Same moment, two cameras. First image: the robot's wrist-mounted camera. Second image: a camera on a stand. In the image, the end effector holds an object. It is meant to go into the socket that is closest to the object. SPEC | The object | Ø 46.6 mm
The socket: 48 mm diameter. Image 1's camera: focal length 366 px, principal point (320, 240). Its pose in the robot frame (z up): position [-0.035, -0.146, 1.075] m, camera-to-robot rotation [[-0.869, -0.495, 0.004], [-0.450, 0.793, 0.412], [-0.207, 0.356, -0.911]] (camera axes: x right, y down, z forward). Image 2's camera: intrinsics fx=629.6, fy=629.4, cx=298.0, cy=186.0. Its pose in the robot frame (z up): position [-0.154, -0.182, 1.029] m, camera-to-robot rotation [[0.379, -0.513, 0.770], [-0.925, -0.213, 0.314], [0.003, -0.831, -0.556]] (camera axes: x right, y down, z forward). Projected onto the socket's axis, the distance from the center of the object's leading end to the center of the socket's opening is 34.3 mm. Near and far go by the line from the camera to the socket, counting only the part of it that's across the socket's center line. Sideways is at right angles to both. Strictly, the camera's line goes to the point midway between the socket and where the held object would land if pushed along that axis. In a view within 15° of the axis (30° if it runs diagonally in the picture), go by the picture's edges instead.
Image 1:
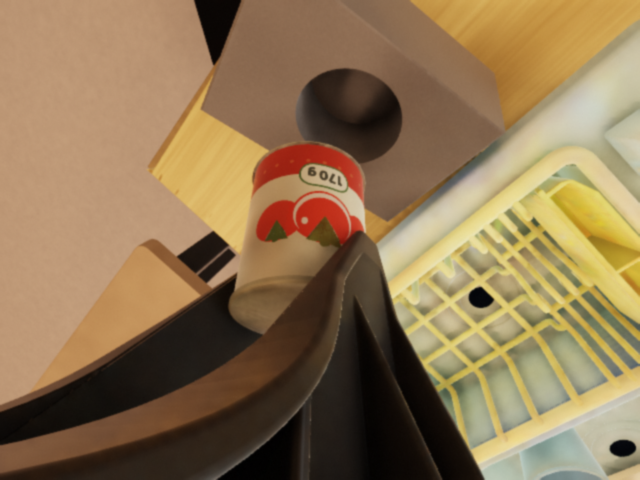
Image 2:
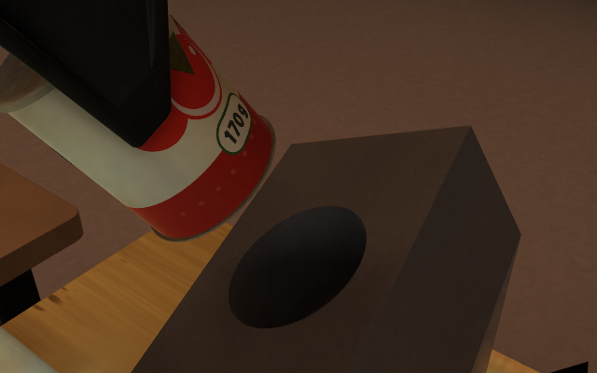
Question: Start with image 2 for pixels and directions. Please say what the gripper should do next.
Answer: Swing the object's back end 7 degrees right and 7 degrees away from the camera, pivoting on its leading end. Shift the object 4 mm right and 13 mm towards the camera. Then push it straight in.
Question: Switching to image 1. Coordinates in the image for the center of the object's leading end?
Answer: (308, 185)
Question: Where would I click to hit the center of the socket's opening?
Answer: (347, 121)
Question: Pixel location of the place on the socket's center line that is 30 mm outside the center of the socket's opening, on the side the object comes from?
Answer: (336, 164)
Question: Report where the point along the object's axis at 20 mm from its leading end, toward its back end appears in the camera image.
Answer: (306, 223)
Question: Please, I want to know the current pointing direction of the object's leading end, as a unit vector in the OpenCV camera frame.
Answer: [0.03, -0.82, 0.57]
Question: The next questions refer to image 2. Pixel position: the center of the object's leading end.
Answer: (210, 174)
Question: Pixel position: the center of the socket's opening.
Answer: (295, 262)
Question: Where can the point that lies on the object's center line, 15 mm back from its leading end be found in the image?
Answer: (176, 142)
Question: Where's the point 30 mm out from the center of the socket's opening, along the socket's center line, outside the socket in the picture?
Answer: (242, 193)
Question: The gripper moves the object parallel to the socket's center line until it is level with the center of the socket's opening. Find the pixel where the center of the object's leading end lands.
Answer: (270, 251)
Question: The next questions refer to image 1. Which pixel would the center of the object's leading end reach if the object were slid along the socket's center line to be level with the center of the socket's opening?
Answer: (324, 136)
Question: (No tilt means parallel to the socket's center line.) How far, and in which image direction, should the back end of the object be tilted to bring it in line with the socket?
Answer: 10° to the left
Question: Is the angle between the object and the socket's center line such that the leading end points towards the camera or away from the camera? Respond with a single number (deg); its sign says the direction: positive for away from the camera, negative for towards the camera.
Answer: -1
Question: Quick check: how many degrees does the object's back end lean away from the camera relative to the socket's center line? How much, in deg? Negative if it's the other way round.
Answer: +1
